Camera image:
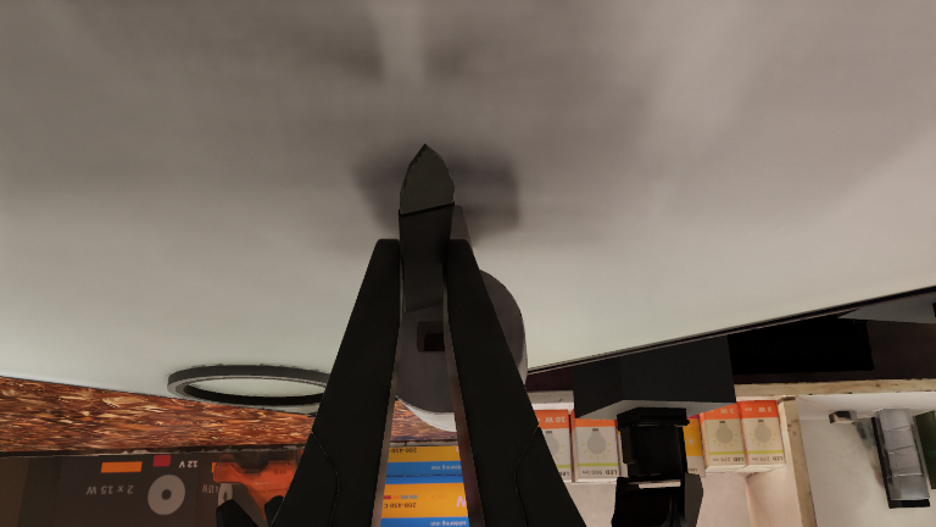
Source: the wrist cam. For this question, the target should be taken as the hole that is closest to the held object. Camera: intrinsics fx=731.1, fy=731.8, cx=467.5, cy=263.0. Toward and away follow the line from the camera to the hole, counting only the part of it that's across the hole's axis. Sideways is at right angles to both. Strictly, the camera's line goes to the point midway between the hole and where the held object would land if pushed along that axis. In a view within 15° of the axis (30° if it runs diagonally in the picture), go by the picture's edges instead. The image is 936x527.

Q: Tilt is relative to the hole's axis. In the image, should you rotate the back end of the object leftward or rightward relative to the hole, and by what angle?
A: Leftward, 7°

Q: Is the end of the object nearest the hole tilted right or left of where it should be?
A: left

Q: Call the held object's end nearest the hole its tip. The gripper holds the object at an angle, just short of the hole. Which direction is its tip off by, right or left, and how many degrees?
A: Left, 7 degrees

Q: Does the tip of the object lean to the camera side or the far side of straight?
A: It leans to the far side, by 7°.

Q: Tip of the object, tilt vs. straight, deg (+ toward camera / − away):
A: -7°

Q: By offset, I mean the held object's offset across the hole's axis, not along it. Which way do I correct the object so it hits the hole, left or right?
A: right

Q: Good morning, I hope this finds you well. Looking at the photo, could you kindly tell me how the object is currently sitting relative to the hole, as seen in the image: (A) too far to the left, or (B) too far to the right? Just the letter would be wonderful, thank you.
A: A

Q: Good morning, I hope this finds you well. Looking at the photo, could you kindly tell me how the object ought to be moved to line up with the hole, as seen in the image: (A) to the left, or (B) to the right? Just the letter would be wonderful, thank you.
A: B

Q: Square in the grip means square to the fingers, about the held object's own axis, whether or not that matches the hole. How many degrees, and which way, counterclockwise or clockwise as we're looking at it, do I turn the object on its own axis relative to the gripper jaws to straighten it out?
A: 13 degrees clockwise

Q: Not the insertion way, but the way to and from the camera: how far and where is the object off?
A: 7.4 mm too far from the camera

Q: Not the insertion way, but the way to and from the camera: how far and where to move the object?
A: 7.4 mm closer to the camera

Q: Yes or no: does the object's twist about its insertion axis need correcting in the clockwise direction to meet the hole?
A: Yes

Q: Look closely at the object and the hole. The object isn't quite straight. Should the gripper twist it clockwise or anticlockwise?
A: clockwise
